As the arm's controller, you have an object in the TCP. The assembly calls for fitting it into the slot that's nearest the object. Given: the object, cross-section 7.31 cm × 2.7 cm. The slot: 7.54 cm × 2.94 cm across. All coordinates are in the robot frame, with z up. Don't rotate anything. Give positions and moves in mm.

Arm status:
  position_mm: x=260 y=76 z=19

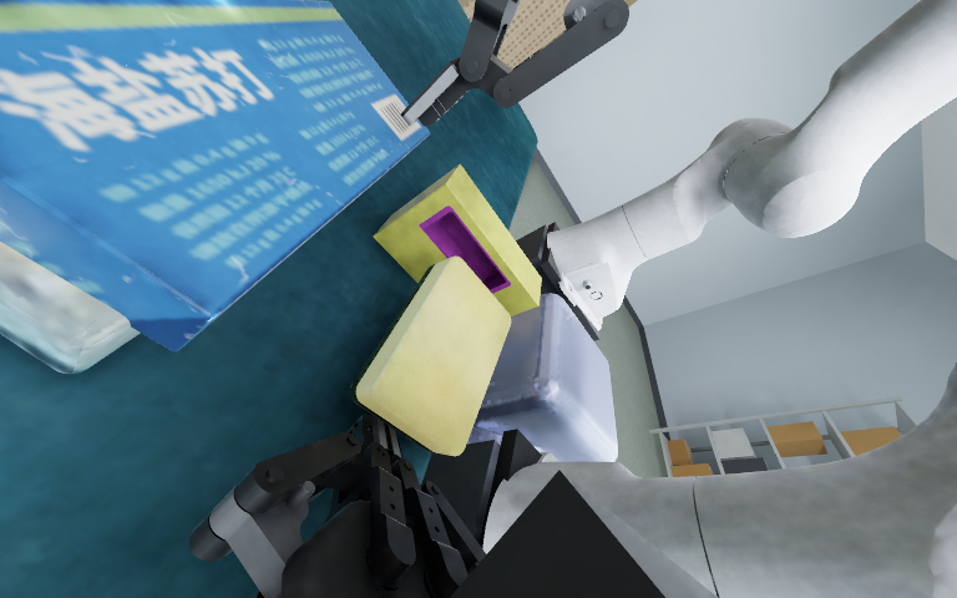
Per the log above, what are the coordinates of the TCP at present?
x=260 y=76 z=19
